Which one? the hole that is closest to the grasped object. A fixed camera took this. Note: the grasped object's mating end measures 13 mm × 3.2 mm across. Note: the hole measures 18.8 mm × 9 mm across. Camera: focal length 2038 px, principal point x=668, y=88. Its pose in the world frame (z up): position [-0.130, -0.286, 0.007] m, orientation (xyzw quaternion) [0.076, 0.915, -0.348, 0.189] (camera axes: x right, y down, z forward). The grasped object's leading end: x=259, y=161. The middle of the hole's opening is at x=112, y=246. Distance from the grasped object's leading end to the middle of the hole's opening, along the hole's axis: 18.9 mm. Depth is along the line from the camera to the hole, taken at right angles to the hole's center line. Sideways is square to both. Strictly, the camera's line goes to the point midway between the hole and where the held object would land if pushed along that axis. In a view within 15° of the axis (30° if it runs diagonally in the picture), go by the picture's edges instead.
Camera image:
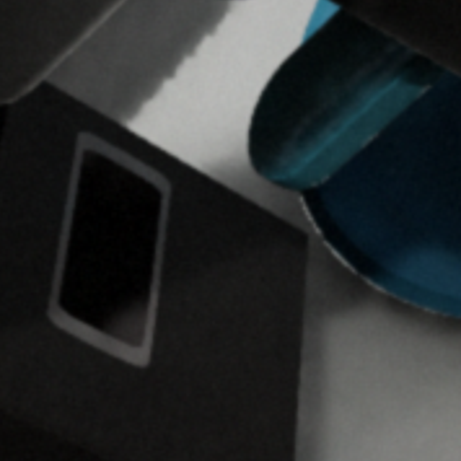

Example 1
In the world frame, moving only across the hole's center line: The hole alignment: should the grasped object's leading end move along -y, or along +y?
-y
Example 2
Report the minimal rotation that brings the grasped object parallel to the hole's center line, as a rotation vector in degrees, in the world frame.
[-3, -1, -9]
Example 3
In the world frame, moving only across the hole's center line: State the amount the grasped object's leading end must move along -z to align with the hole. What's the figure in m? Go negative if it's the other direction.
-0.0008
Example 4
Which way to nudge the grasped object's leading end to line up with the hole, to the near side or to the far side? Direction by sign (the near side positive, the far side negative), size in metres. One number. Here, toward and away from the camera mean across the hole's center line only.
-0.0008
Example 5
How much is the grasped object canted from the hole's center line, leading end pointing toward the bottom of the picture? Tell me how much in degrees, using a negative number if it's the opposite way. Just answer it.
6
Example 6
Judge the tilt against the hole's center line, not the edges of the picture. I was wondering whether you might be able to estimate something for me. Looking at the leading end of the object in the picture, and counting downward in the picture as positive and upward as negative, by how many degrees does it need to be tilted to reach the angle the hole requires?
-6°
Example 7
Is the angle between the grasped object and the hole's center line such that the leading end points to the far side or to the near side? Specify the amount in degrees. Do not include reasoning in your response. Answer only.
Near side, 8°
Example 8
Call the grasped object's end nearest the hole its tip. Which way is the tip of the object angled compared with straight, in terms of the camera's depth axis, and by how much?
Toward the camera, 8°
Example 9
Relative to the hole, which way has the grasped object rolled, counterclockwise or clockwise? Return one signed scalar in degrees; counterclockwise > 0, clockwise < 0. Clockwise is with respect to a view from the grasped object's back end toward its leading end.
5
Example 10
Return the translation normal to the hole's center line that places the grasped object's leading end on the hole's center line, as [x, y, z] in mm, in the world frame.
[0.4, -1.5, 0.8]
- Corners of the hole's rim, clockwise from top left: x=84, y=144, x=163, y=189, x=142, y=353, x=56, y=309
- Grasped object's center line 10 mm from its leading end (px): x=338, y=88
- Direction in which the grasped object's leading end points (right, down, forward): [-0.72, 0.61, 0.32]
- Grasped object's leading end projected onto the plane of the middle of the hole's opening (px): x=118, y=263
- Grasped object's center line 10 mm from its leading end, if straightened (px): x=340, y=102
